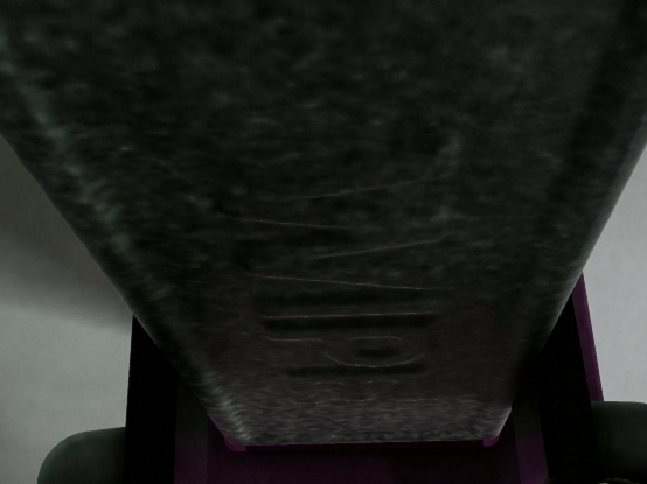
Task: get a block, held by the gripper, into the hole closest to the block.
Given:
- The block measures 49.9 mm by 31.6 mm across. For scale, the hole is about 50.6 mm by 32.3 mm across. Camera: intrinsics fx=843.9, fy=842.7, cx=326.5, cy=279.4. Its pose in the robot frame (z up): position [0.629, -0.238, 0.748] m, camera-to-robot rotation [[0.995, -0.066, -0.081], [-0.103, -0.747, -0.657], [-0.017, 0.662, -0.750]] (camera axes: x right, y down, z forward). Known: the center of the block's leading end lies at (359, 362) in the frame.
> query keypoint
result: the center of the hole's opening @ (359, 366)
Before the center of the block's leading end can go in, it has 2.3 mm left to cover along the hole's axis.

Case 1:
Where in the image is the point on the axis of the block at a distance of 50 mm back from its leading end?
(349, 245)
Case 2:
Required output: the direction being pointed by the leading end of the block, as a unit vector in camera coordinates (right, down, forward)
[0.06, 0.41, 0.91]
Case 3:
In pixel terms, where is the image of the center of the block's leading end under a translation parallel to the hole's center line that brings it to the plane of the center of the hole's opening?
(360, 367)
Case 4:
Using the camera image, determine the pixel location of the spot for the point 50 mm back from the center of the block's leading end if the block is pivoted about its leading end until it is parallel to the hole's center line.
(348, 223)
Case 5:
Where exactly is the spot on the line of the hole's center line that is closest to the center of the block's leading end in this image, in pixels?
(358, 361)
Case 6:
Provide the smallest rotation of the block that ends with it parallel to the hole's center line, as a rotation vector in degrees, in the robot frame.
[-4, 0, 0]
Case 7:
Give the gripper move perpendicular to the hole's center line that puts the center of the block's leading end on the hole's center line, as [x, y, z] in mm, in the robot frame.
[-0.2, 0.1, -0.1]
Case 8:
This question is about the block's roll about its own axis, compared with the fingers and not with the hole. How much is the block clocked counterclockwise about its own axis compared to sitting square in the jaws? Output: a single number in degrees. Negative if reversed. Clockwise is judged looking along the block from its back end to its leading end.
-1
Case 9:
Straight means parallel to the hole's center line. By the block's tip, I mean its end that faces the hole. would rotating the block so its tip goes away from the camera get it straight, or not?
no
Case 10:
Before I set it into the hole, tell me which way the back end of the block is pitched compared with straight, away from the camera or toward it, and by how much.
Toward the camera by 4°
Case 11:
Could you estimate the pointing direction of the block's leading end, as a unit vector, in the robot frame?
[-0.04, -0.91, -0.42]
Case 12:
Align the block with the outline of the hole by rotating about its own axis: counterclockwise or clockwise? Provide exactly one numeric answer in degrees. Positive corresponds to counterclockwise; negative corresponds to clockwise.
0
